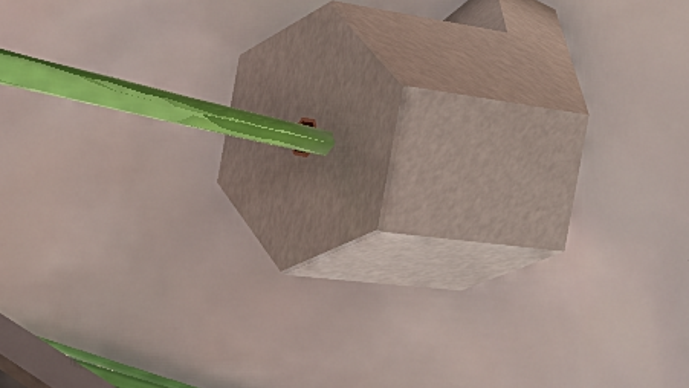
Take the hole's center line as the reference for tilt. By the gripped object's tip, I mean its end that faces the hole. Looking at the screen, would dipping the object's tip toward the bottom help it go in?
No
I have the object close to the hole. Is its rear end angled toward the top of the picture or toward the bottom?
Top
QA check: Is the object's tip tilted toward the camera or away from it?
The tip is tilted 10° away from the camera.
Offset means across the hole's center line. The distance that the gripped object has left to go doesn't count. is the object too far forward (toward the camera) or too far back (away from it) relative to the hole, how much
too far forward, 7 mm
